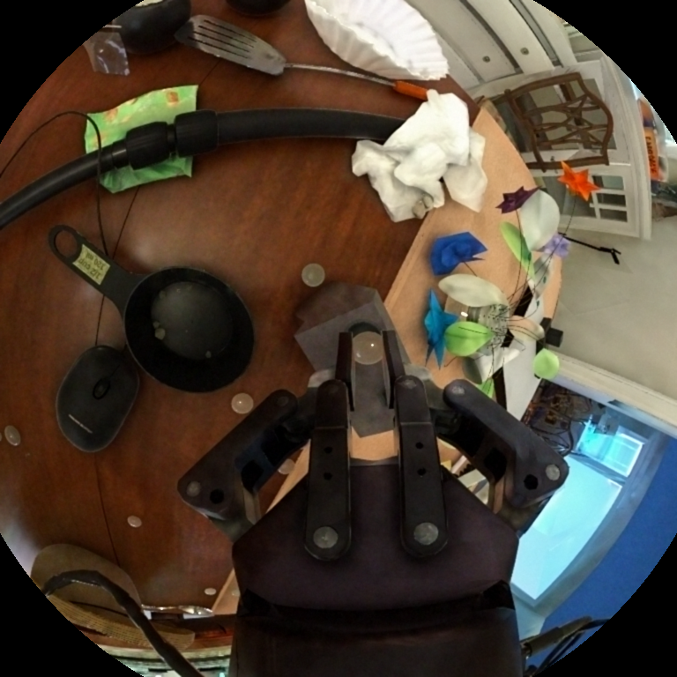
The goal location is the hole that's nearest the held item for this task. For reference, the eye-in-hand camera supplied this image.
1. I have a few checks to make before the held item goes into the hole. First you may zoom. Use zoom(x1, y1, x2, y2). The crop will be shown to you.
zoom(320, 280, 420, 380)
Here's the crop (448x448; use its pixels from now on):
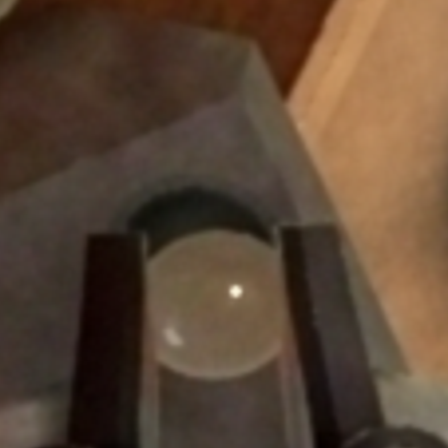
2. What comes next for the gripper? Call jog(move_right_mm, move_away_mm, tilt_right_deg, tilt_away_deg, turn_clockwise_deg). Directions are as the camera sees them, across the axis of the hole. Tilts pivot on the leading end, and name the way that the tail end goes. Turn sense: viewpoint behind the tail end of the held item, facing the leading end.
jog(-3.4, 7.3, -10, -6, 0)
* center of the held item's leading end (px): (214, 286)
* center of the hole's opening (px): (195, 258)
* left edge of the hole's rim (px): (118, 239)
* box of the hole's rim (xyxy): [118, 187, 273, 326]
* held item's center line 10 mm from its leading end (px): (217, 337)
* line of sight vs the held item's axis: 35.9°
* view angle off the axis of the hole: 27.1°
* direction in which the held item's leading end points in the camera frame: [0.06, -0.57, 0.82]
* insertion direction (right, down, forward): [0.20, -0.44, 0.87]
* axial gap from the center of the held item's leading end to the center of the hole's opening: 2.01 cm
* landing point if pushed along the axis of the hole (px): (230, 218)
